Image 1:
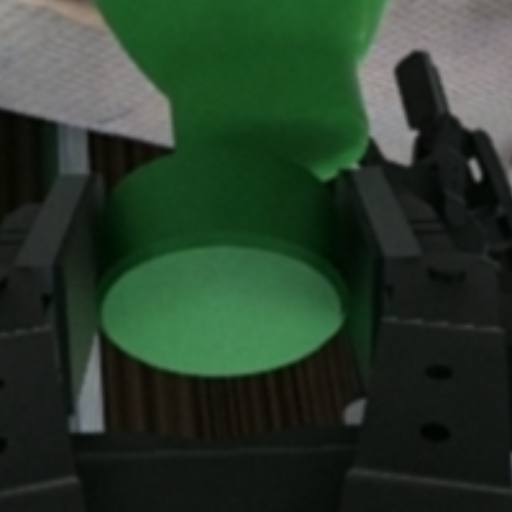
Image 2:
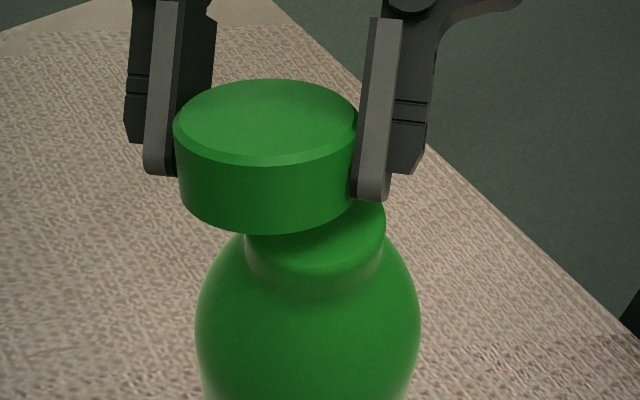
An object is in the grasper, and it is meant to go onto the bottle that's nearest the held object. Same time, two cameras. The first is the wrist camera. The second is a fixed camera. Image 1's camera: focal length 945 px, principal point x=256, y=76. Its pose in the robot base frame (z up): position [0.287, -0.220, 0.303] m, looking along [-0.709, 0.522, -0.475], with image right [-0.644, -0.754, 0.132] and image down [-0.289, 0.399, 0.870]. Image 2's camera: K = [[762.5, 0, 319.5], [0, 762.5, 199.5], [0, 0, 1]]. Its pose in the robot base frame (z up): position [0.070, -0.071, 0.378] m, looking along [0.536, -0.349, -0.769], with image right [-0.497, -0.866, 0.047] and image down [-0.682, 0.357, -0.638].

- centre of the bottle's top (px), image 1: x=274, y=158
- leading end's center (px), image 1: x=221, y=225
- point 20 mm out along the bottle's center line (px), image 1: x=292, y=270
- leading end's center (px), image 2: x=269, y=183
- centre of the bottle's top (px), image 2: x=315, y=211
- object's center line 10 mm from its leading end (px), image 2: x=268, y=144
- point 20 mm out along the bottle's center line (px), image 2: x=319, y=153
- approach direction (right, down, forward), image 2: [-0.05, 0.64, 0.77]
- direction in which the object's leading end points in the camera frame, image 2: [-0.01, 0.84, 0.54]
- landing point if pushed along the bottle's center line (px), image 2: x=269, y=211
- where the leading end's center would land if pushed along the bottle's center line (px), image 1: x=214, y=171
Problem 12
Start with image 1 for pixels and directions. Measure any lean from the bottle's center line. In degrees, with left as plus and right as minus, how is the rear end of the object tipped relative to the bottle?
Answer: +5°
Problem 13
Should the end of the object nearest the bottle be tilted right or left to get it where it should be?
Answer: left
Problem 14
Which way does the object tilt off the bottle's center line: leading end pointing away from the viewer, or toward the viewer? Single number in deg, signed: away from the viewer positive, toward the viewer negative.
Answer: 17
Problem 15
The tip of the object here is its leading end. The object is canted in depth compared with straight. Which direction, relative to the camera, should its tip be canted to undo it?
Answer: Toward the camera
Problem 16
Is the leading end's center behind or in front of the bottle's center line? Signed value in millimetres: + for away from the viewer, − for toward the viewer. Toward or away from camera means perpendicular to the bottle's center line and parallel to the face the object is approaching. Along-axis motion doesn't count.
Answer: 2
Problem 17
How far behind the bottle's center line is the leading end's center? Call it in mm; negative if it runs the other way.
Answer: 2
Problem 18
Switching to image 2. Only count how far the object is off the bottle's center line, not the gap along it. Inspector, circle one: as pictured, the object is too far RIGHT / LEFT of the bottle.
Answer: Left
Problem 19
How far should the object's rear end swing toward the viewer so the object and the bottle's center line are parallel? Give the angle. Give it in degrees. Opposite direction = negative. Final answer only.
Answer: 18
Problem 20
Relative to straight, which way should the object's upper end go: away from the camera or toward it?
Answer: Its upper end should go toward the camera.
